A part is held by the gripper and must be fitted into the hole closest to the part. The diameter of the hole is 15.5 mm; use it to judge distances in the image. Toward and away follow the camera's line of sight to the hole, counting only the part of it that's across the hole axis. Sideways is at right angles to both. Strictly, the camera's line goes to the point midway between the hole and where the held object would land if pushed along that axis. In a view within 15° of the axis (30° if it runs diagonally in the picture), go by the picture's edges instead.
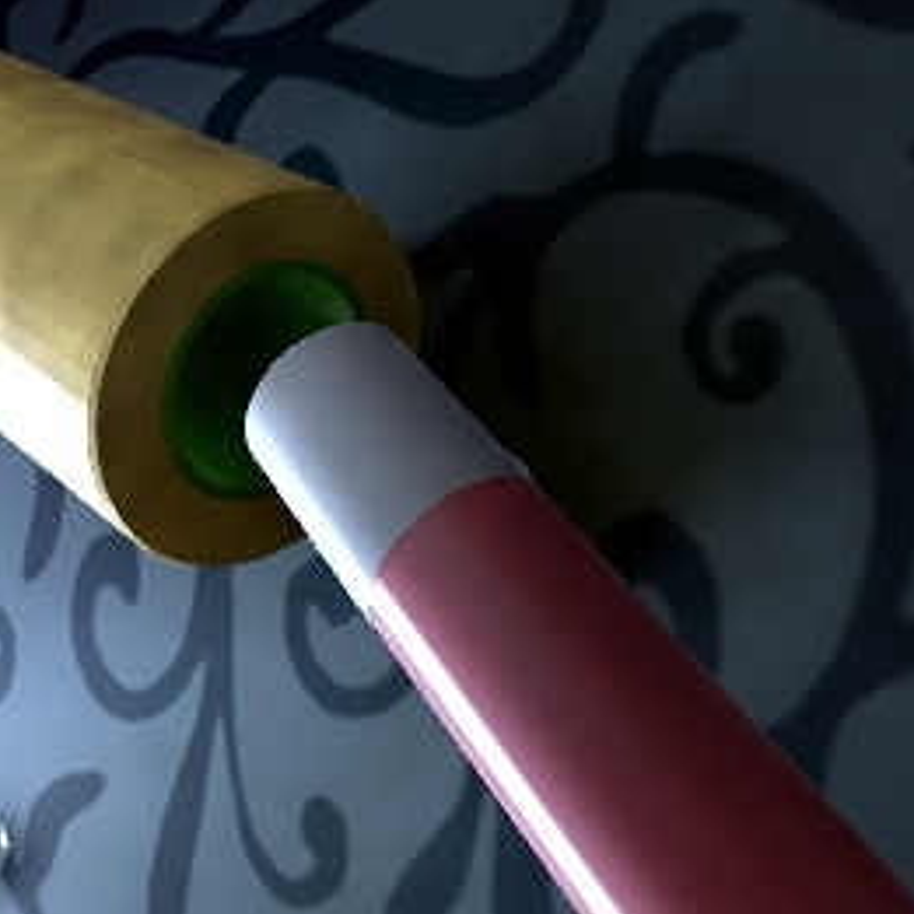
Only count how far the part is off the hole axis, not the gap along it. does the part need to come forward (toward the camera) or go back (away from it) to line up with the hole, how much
back, 5.6 mm

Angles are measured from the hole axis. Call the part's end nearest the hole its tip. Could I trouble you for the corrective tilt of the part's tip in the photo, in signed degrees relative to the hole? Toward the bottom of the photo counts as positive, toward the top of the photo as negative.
+15°

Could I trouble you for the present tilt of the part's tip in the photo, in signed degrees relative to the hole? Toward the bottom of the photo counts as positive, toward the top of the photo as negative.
-15°

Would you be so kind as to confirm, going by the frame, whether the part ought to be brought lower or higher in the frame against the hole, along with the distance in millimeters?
Lower, 1.1 mm

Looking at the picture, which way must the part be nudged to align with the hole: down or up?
Down
